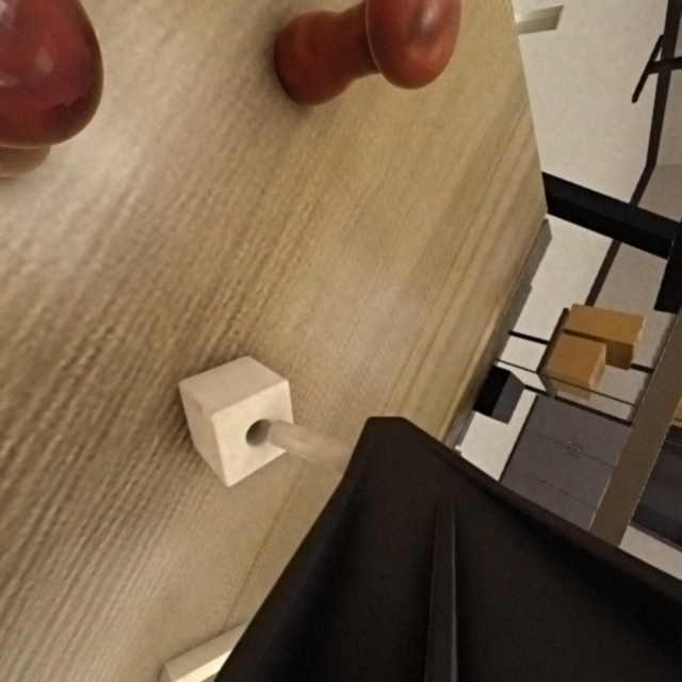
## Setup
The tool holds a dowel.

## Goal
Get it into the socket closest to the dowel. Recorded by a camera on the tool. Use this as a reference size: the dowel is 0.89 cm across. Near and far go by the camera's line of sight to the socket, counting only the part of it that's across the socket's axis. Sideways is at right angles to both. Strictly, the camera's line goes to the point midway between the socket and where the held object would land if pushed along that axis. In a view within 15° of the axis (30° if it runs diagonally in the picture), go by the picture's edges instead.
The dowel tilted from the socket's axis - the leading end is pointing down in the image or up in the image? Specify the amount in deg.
13 deg down
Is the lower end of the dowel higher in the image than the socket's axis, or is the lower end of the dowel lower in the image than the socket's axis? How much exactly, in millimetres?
3.9 mm higher
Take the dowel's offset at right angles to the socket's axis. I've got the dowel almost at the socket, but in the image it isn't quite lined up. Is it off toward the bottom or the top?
top
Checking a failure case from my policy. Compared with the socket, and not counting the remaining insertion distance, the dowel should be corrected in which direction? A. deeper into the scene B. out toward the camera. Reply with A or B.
B
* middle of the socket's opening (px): x=260, y=433
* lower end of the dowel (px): x=276, y=432
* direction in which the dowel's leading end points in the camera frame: [-0.79, -0.10, 0.60]
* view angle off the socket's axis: 45 deg
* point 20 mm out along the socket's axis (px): x=295, y=464
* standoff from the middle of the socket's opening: 1.4 mm
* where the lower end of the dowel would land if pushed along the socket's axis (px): x=274, y=430
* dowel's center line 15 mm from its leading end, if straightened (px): x=302, y=453
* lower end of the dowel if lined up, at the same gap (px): x=262, y=435
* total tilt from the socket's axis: 13 deg
